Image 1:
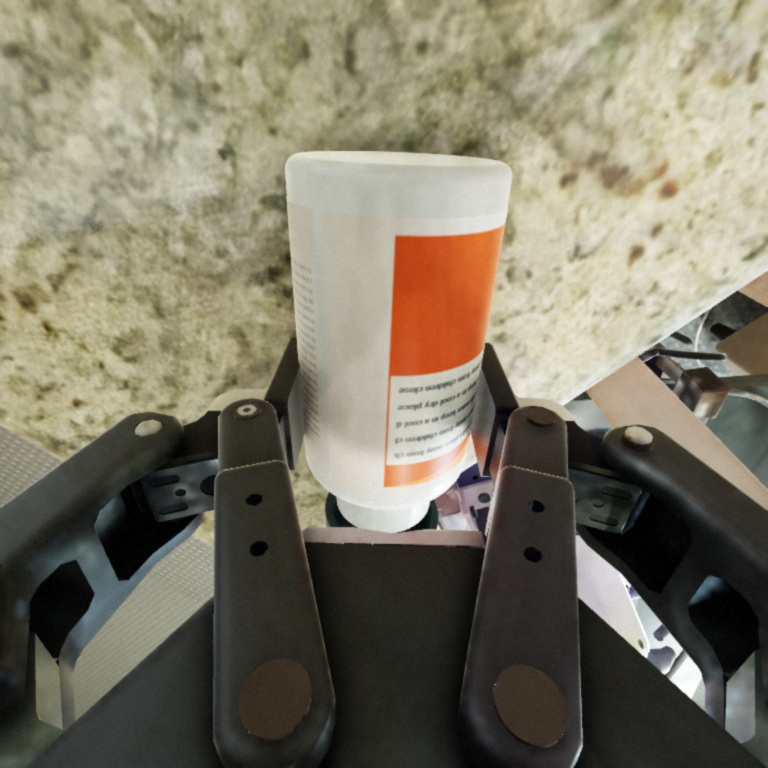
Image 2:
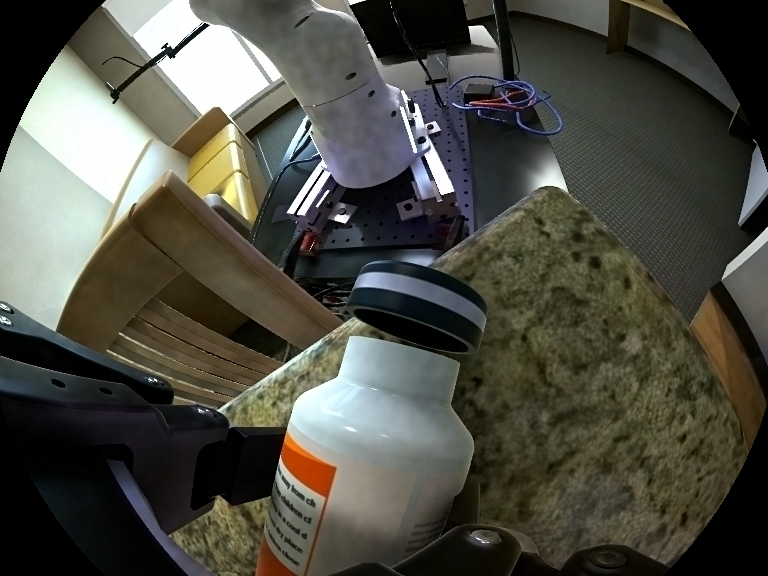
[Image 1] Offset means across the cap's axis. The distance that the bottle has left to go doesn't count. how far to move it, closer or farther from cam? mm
farther, 1 mm
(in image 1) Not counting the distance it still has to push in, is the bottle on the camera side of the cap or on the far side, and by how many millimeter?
On the camera side, 1 mm.
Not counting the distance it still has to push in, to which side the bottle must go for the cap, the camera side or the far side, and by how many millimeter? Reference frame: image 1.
To the far side, 1 mm.
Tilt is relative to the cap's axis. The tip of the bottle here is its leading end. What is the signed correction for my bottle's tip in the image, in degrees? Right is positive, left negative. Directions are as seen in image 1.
-5°
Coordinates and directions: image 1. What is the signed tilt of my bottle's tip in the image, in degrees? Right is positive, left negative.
5°
